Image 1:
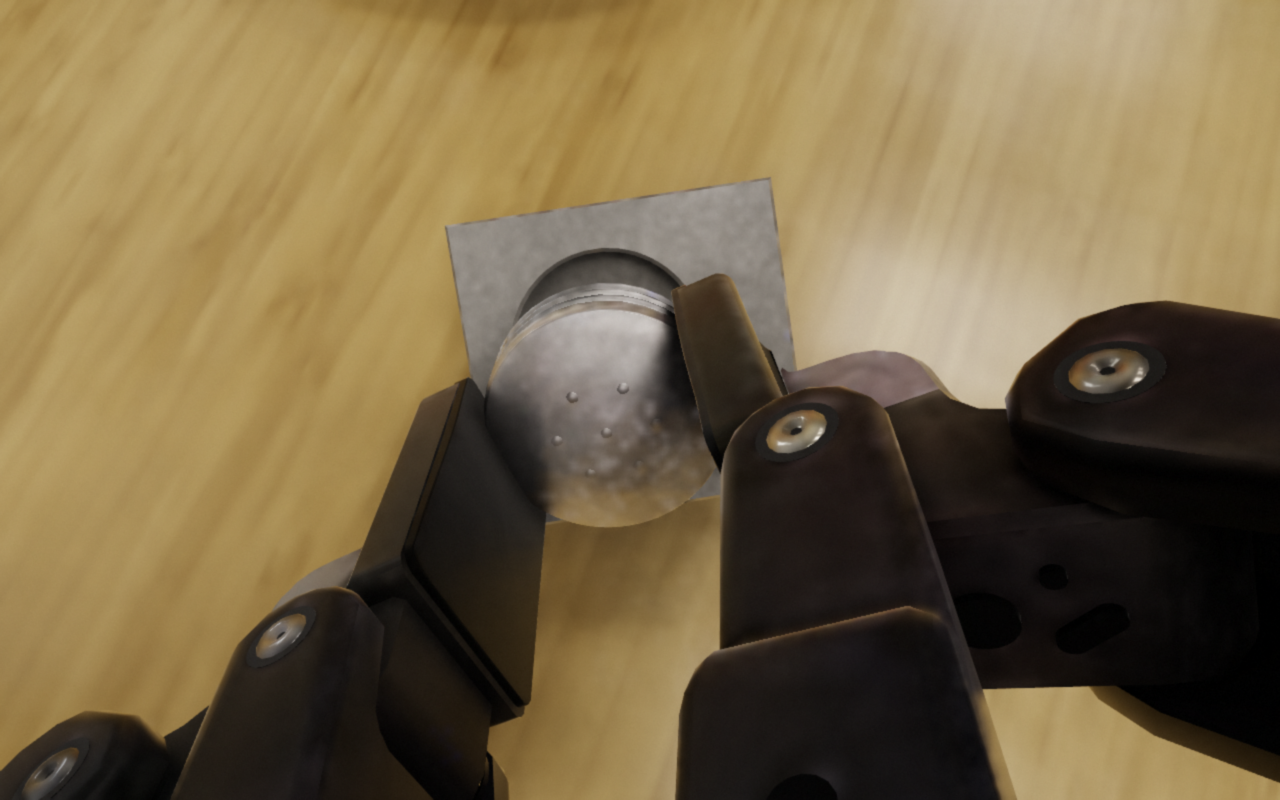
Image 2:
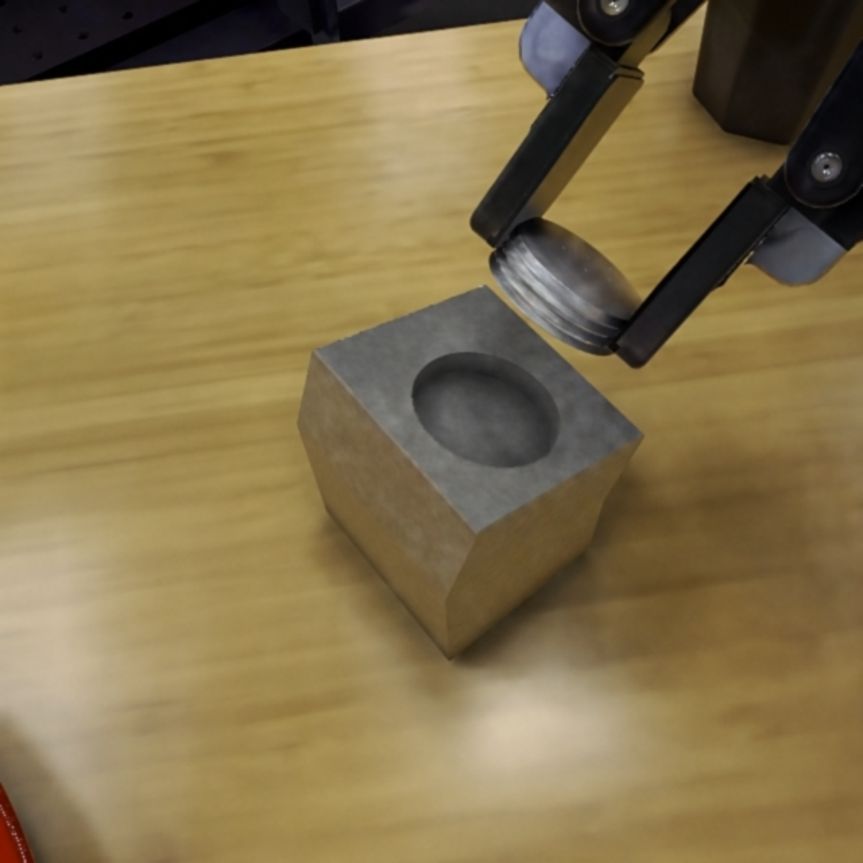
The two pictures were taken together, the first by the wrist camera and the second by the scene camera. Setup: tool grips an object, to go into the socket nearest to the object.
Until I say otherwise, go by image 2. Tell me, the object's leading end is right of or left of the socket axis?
Right
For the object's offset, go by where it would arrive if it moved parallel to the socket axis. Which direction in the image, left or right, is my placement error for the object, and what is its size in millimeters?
Right, 3.7 mm
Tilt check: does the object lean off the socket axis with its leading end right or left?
Left
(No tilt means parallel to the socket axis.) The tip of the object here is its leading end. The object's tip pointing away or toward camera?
toward
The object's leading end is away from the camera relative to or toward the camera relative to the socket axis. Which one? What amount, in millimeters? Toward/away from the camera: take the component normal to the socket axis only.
4.2 mm away
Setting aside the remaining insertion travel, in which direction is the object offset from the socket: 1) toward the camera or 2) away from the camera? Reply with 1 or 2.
2
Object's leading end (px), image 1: (608, 395)
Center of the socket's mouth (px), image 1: (608, 347)
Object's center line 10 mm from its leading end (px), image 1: (607, 430)
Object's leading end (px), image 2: (554, 300)
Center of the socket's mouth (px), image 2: (487, 406)
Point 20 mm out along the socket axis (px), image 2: (516, 339)
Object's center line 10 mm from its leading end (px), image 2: (586, 260)
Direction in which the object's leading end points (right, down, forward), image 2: [-0.52, 0.68, 0.52]
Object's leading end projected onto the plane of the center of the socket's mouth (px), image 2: (508, 401)
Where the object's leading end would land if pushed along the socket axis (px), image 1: (607, 381)
